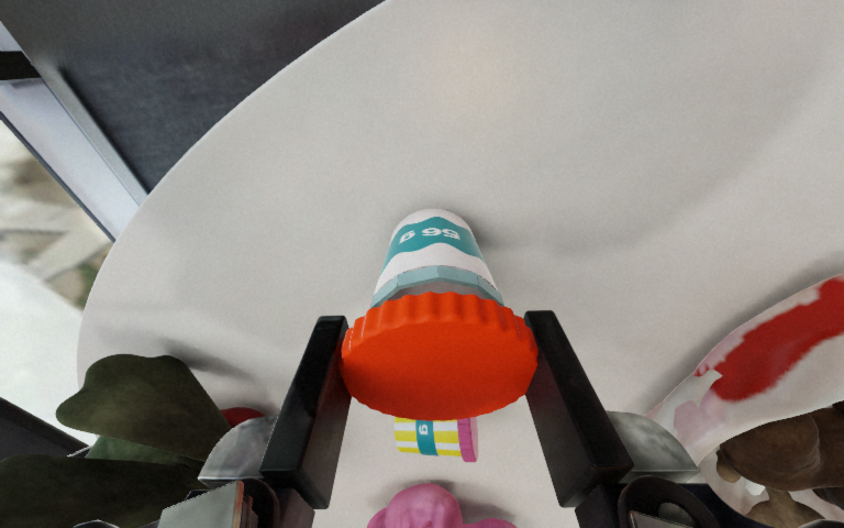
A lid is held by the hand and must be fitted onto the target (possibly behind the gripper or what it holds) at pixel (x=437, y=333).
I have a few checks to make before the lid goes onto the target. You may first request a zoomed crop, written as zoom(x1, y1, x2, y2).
zoom(290, 150, 610, 470)
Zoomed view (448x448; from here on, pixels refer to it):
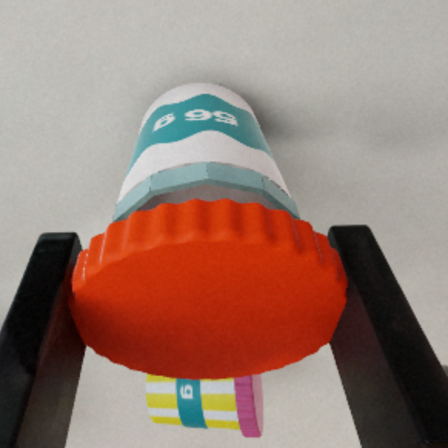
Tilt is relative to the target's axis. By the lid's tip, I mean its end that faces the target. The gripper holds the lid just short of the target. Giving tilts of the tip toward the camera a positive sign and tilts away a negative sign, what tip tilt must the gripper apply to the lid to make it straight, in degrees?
-5°
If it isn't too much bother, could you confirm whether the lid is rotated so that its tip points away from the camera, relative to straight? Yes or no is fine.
No
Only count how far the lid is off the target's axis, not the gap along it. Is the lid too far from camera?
No
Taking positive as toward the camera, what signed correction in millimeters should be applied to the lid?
-5.3 mm
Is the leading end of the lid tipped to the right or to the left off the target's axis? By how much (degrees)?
0°
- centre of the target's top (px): (205, 257)
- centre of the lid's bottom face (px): (206, 287)
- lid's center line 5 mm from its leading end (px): (207, 310)
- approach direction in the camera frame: [0.00, -0.59, 0.81]
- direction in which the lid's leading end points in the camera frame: [0.00, -0.66, 0.76]
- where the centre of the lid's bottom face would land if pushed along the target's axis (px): (203, 241)
